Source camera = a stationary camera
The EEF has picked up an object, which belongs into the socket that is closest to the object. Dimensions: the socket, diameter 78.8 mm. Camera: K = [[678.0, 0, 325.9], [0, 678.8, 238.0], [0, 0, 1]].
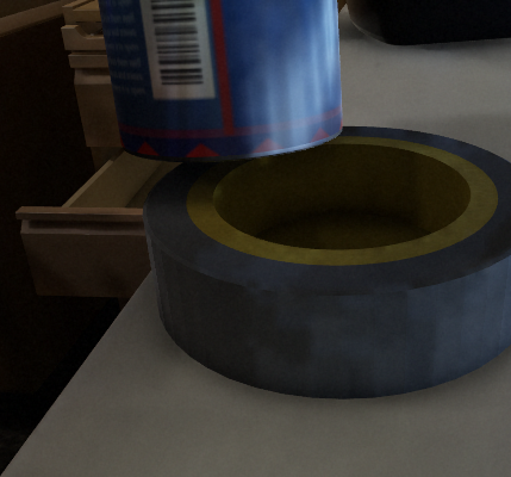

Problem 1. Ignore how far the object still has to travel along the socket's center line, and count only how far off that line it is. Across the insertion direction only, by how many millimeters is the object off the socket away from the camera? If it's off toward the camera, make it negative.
+28 mm
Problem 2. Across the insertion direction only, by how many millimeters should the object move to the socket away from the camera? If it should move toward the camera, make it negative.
-28 mm
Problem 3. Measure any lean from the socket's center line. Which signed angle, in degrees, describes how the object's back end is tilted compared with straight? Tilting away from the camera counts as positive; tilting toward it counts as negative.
+8°
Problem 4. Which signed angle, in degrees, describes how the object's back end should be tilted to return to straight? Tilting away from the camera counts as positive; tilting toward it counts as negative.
-8°
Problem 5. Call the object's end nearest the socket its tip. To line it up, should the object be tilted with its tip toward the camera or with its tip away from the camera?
Tilt it 8° with its tip away from the camera.
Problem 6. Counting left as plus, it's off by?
33 mm
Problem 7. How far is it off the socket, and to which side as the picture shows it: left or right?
33 mm to the left
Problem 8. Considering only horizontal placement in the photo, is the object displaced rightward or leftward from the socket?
It's displaced leftward.
